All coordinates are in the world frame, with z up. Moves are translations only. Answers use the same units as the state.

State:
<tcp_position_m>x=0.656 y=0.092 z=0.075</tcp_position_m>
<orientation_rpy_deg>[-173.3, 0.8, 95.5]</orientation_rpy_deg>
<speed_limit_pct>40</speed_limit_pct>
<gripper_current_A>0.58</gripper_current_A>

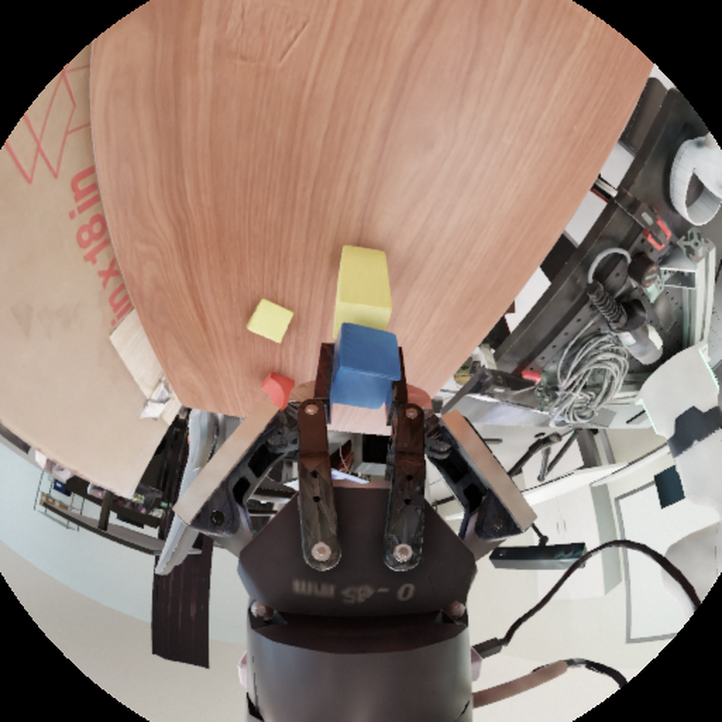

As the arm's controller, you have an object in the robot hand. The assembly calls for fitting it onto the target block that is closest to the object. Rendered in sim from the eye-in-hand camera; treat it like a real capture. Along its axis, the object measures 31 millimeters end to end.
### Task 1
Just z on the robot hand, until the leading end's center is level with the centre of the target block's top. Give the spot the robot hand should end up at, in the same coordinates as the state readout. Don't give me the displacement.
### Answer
x=0.656 y=0.092 z=0.067
